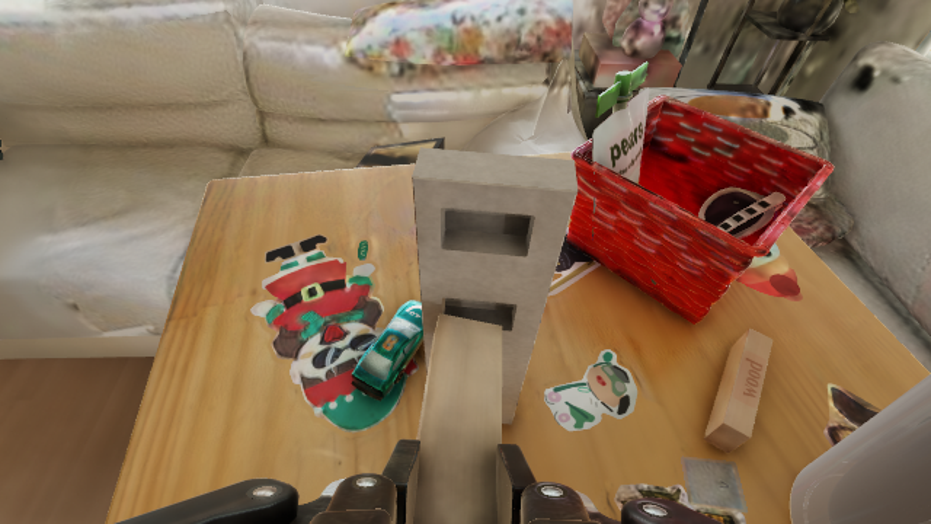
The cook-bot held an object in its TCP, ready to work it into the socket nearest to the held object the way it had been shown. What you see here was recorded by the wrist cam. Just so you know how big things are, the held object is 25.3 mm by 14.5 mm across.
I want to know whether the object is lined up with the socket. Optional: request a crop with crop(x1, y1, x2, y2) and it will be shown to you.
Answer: crop(230, 144, 610, 524)
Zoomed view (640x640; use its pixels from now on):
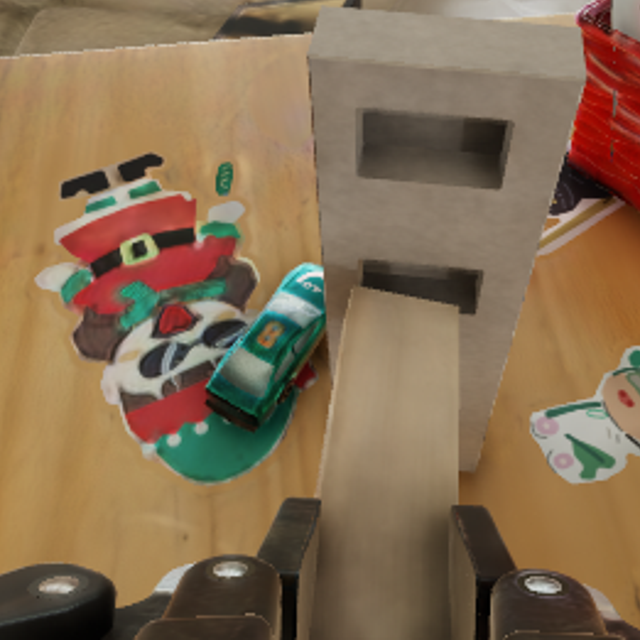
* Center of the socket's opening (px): (418, 288)
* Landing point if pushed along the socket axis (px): (403, 286)
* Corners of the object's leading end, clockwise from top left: (353, 284), (460, 305), (444, 344), (342, 324)
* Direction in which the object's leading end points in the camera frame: [0.07, -0.63, 0.77]
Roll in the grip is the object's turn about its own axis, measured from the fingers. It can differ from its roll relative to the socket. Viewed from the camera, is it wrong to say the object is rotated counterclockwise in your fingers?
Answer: Yes
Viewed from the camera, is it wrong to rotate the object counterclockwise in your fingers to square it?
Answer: No
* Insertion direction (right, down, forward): [0.10, -0.74, 0.66]
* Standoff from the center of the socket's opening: 0.84 cm
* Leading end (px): (400, 315)
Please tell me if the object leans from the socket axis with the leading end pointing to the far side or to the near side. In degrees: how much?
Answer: 9° to the far side
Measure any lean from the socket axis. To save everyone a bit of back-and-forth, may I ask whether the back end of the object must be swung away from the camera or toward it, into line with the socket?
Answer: Away
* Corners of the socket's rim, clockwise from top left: (357, 258), (484, 270), (475, 315), (357, 304)
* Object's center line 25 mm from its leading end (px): (392, 404)
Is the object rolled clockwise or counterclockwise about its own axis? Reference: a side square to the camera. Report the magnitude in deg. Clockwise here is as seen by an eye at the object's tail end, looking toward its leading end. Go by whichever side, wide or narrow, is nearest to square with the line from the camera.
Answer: 9° clockwise
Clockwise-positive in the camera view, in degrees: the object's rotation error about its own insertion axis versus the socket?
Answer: 9°
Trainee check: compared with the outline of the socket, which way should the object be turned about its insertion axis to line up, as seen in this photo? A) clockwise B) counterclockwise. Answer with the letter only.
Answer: B
